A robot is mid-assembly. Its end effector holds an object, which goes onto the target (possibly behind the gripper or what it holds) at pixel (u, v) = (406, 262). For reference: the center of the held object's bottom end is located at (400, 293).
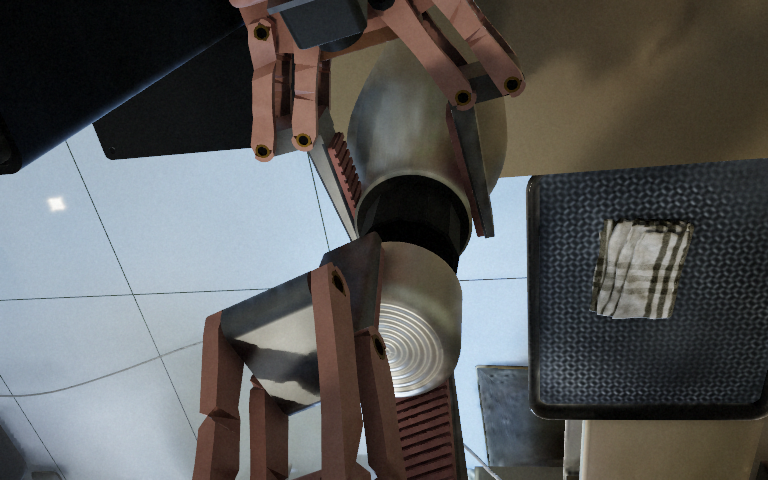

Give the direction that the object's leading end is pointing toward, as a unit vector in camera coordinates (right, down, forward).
[0.19, -0.53, 0.82]
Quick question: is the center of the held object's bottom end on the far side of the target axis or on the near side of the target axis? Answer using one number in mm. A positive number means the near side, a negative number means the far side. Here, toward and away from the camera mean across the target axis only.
-2
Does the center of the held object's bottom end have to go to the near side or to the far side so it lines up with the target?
near side
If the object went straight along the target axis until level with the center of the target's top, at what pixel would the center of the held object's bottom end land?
(404, 265)
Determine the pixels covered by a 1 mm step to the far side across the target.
2.2
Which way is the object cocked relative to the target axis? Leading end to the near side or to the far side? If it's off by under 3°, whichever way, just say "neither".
neither
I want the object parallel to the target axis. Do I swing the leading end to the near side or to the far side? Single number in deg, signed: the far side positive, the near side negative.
2
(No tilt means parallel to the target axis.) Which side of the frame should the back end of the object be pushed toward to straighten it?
Right
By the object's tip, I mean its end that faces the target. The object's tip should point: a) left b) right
a
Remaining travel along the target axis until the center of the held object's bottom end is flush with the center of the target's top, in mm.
18 mm
